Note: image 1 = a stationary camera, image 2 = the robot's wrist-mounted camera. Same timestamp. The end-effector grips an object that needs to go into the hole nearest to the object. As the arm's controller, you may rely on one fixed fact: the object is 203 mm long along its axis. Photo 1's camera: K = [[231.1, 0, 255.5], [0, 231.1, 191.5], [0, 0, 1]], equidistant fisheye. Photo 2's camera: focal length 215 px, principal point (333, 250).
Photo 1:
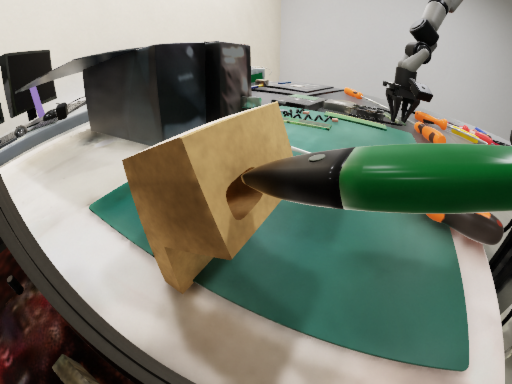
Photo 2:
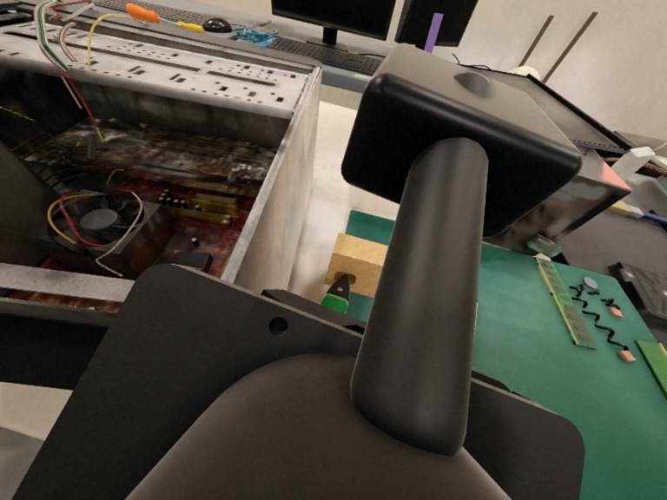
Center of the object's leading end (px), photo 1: (243, 178)
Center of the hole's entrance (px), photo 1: (246, 192)
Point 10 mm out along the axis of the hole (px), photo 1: (270, 190)
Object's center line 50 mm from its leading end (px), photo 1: (398, 175)
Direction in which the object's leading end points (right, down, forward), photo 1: [-0.76, -0.02, 0.65]
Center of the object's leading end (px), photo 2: (346, 274)
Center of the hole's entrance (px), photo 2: (345, 278)
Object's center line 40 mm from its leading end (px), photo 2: (335, 302)
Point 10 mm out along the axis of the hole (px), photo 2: (344, 284)
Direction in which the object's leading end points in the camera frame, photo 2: [0.27, -0.49, 0.83]
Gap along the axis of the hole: 1 mm
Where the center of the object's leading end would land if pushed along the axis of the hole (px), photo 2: (346, 273)
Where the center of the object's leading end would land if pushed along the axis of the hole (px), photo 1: (241, 178)

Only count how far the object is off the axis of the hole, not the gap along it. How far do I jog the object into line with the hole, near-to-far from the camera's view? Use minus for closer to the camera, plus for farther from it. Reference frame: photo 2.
+6 mm

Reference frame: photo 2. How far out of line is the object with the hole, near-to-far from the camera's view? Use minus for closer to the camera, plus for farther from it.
-6 mm

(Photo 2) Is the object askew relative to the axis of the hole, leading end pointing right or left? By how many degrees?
Right, 7°

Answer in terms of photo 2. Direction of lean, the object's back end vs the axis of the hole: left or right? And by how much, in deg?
Left, 7°

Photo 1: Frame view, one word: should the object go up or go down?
down

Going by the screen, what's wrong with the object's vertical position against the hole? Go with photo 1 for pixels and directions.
It's high
